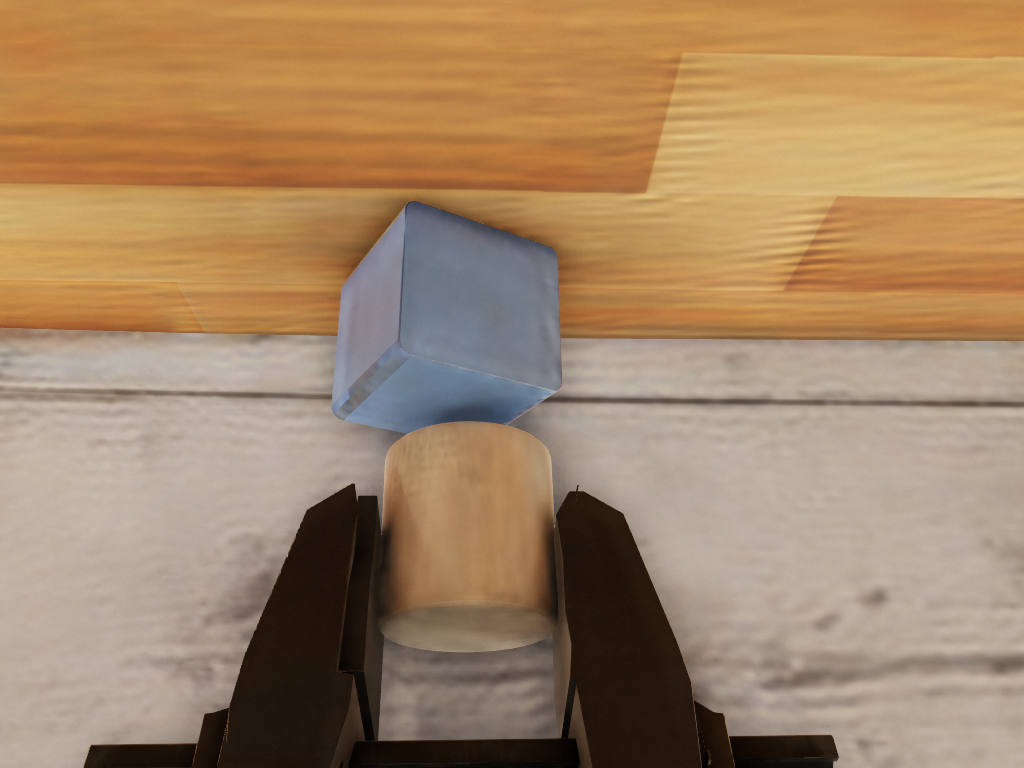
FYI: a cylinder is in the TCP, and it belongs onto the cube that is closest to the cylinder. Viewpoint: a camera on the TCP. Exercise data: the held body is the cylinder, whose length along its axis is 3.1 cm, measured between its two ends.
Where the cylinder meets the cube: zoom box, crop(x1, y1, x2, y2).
crop(270, 200, 740, 670)
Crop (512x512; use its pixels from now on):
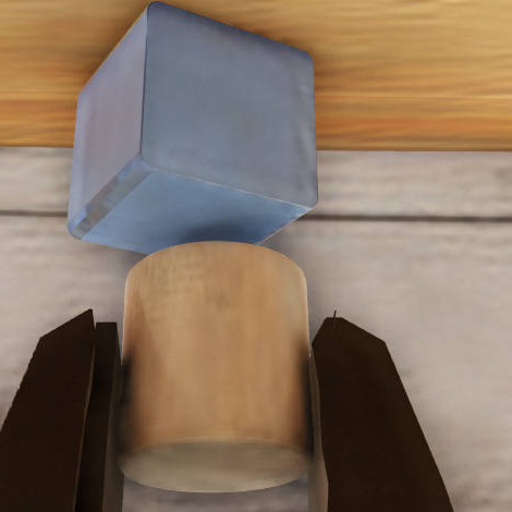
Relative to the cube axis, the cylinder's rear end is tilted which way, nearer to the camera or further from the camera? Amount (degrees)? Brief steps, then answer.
If it were straight, the cylinder would be seen about 69° from end-on
It's seen about 64° from end-on
Its rear end leans 69 - 64 = 5° nearer to the camera, so its leading end points further from the camera
Answer: 5° nearer
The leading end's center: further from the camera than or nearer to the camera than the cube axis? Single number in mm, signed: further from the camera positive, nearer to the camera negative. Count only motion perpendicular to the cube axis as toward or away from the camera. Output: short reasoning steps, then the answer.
Leading end at [216, 279], cube at [189, 224]
Gap along the axis ≈ 6.3 mm
Pushed straight on, it lands at [216, 243]
Its miss has a component of 18.5 px further from the camera
Scale that way ≈ 2.51 px/mm
Offset = 18.5 / 2.51 = 7.4 mm
Answer: 7.4
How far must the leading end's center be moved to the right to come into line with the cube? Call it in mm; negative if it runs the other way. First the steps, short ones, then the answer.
Leading end at [216, 279], cube at [189, 224]
Gap along the axis ≈ 6.3 mm
Pushed straight on, it lands at [216, 243]
Its miss has a component of 28.1 px to the right
Scale that way ≈ 6.26 px/mm
Offset = 28.1 / 6.26 = 4.5 mm
Answer: -4.5
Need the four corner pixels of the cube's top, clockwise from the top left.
[66, 238], [141, 165], [318, 210], [226, 271]
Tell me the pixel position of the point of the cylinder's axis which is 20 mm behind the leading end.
[216, 399]
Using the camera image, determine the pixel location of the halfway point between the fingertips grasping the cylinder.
[216, 364]
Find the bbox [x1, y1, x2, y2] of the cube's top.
[66, 165, 318, 271]
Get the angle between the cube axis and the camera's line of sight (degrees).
66
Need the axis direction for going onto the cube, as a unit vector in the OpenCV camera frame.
[-0.01, -0.90, 0.43]
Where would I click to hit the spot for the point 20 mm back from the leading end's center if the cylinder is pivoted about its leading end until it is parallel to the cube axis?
[214, 403]
